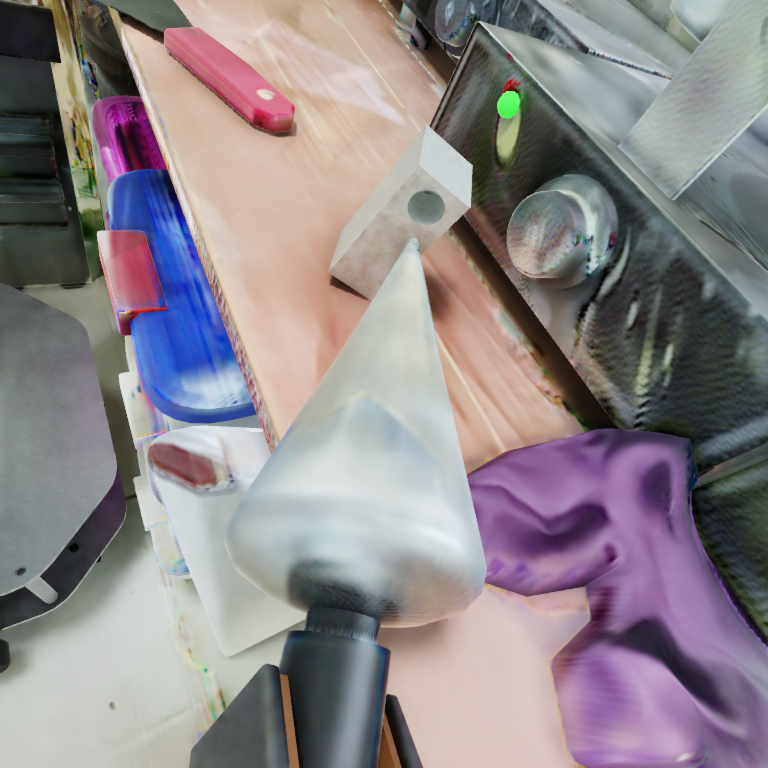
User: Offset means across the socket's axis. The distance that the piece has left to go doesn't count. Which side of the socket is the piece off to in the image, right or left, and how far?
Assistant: Left, 3.0 mm
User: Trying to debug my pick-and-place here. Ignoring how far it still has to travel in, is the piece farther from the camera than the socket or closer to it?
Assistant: Farther
